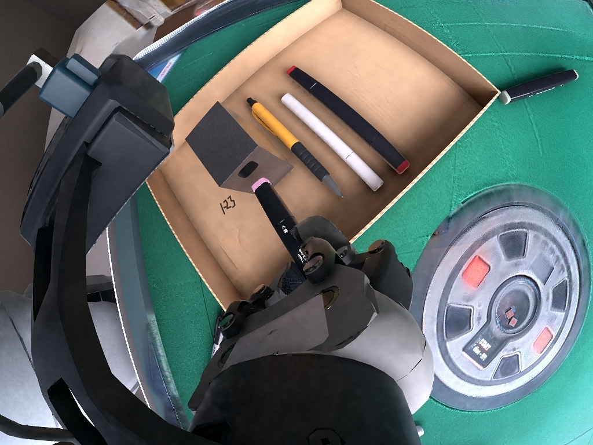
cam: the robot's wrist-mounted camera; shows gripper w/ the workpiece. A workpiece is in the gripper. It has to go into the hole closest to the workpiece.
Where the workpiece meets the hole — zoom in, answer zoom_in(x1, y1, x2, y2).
zoom_in(210, 130, 310, 230)
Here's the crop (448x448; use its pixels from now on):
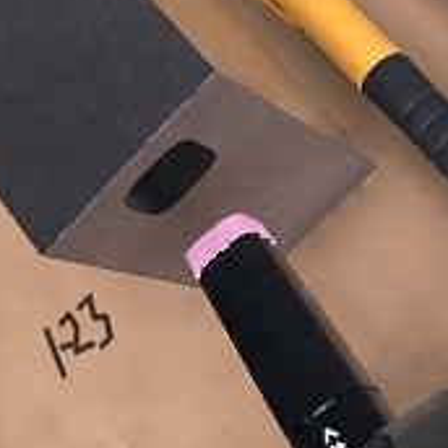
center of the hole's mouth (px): (170, 178)
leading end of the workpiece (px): (222, 238)
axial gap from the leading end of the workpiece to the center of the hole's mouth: 11.4 mm
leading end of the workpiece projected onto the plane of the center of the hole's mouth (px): (183, 191)
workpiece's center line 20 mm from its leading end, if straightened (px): (295, 325)

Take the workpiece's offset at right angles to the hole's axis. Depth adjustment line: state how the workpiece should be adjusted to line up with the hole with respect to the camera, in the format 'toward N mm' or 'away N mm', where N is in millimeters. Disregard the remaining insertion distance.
toward 6.6 mm

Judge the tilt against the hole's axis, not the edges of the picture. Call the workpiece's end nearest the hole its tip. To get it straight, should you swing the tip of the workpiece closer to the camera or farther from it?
closer
